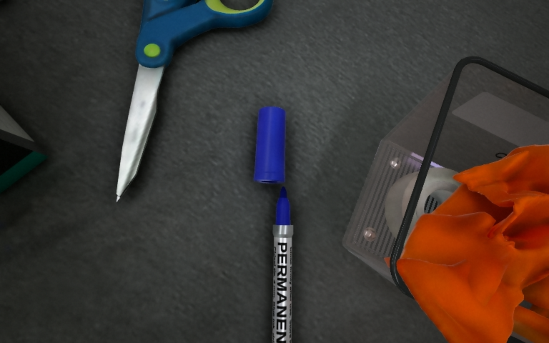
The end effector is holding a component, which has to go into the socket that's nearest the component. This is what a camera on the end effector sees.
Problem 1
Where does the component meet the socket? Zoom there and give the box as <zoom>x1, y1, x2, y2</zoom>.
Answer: <zoom>220, 160, 320, 260</zoom>
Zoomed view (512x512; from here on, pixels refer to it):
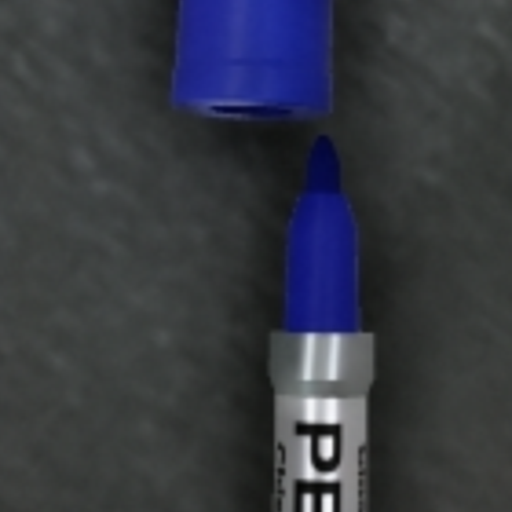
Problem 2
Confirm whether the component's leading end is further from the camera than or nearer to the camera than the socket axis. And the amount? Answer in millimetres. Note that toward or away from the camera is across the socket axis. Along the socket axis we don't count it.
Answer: Can't tell exactly from this view: somewhere between 11.0 mm nearer and 4.0 mm further. I'd look again from closer, or from another side.
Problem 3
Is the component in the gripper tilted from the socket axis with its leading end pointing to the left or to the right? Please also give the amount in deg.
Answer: 1 deg left
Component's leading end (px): [323, 136]
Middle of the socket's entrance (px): [251, 110]
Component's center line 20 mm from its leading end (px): [321, 306]
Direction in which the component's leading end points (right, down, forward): [0.02, -0.98, 0.19]
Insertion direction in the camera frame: [0.04, -0.99, 0.16]
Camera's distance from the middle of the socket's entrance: 15.5 cm
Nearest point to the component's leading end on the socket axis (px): [250, 131]
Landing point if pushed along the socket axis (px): [324, 115]
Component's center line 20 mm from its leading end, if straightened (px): [317, 306]
